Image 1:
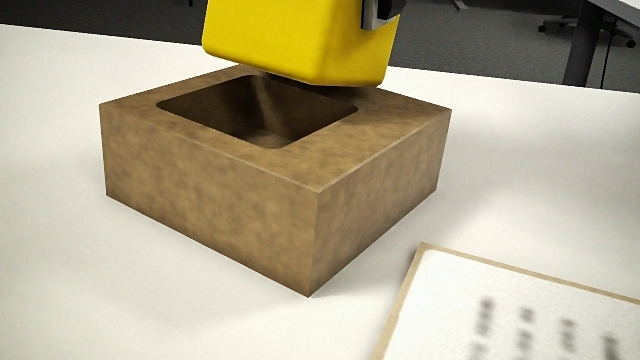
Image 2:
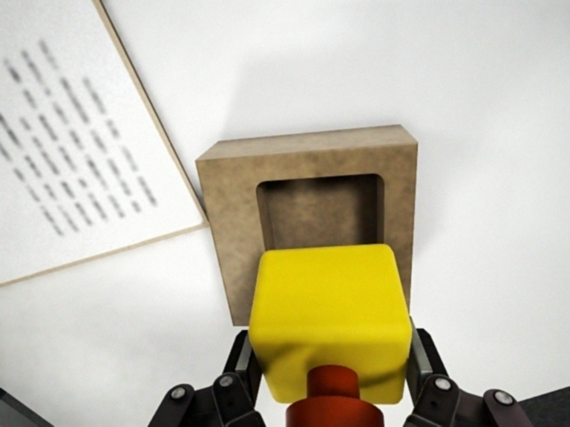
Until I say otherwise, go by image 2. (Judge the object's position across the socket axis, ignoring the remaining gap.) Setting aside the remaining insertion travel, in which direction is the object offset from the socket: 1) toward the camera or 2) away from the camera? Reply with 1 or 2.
2
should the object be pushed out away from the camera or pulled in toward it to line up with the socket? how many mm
pulled in toward the camera, 28.2 mm
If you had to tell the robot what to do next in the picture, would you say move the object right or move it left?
I'd say move it left.
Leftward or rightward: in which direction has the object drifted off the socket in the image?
Rightward
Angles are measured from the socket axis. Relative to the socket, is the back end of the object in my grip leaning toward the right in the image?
Yes
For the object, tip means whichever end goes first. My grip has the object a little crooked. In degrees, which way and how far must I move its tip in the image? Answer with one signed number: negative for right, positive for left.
-2°
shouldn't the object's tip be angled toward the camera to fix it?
no
